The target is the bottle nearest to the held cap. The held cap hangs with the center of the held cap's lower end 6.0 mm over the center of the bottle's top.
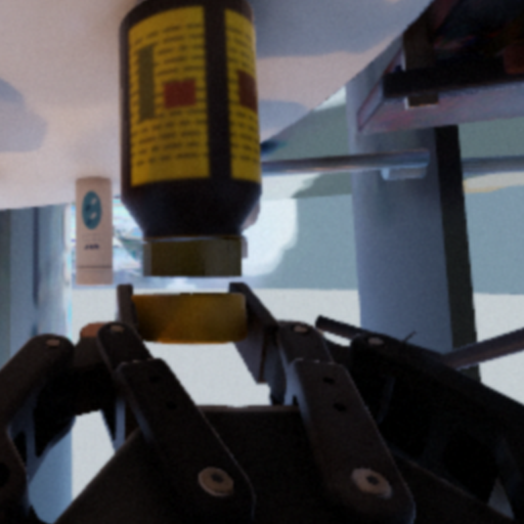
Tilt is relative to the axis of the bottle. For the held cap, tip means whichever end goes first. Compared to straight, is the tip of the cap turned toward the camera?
No
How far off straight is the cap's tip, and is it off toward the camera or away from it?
3°, away from the camera
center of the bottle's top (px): (191, 276)
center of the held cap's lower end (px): (185, 292)
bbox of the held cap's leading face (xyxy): [129, 292, 244, 293]
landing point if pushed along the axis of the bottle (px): (185, 276)
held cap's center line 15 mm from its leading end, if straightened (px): (186, 333)
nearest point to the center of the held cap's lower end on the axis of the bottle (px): (192, 293)
